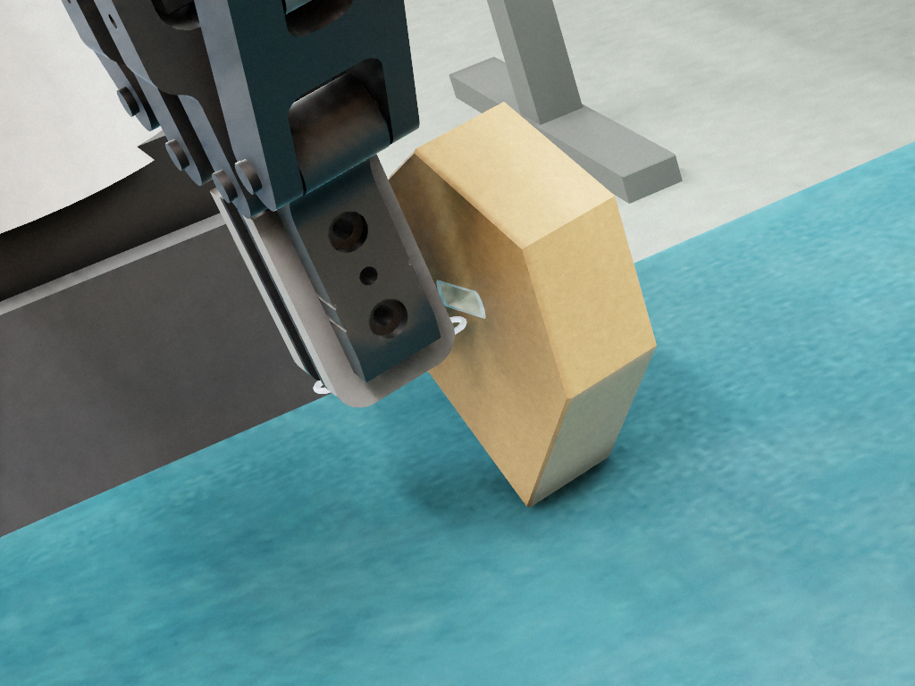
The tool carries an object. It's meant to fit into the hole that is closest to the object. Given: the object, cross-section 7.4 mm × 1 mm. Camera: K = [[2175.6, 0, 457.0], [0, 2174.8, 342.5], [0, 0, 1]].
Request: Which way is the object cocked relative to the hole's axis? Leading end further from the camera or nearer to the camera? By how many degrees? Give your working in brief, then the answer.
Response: Leading end at (464, 318)
20 mm back along its center line: (358, 370)
If it were straight, that would be at (368, 374)
The difference has a component of 8.6 px further from the camera
At about 2.48 px/mm, that's 8.6 / 2.48 = 3.5 mm
Its rear end leans asin(3.5 / 20) = 10° that way, so its leading end points nearer to the camera
So: 10° nearer
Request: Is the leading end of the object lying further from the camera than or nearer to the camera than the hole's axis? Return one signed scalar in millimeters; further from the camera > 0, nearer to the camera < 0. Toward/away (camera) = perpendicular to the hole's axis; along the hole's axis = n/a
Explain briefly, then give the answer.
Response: Leading end at (464, 318), hole at (460, 299)
Gap along the axis ≈ 0.8 mm
Pushed straight in, it lands at (468, 316)
Its miss has a component of 2.4 px further from the camera
Scale that way ≈ 2.73 px/mm
Offset = 2.4 / 2.73 = 0.9 mm
So: +0.9
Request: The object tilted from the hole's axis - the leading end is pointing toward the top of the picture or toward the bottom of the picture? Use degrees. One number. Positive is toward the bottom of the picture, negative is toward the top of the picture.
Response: +4
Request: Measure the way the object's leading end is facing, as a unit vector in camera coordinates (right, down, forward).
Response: [0.86, -0.43, 0.28]
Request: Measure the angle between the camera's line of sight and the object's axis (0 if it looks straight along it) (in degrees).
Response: 73
